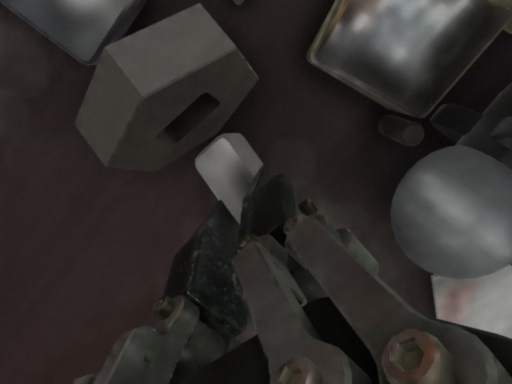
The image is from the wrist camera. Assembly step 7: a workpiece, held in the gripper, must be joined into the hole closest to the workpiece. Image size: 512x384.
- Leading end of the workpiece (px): (214, 144)
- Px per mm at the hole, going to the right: 2.9

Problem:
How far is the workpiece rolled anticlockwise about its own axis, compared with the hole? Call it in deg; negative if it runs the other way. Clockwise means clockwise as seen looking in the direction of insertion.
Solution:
14

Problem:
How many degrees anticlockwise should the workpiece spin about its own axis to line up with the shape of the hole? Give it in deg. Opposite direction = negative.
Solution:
-14

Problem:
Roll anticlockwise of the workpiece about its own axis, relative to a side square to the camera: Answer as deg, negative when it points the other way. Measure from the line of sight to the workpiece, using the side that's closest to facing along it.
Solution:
25
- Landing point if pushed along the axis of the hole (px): (201, 128)
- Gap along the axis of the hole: 8.2 mm

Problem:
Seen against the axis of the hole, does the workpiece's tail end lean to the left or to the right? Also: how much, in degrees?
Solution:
3 degrees left

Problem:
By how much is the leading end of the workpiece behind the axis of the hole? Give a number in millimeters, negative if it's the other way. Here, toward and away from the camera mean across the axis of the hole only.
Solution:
14.2
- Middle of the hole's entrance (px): (189, 119)
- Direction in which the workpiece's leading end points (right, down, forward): [-0.58, -0.81, 0.08]

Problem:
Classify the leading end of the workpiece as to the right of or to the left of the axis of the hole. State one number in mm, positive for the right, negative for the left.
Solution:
1.7

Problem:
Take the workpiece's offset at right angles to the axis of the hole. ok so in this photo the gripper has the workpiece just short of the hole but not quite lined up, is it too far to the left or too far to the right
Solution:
too far to the right

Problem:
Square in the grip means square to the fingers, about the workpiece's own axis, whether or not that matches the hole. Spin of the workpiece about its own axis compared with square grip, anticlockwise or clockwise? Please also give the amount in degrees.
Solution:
6 degrees anticlockwise
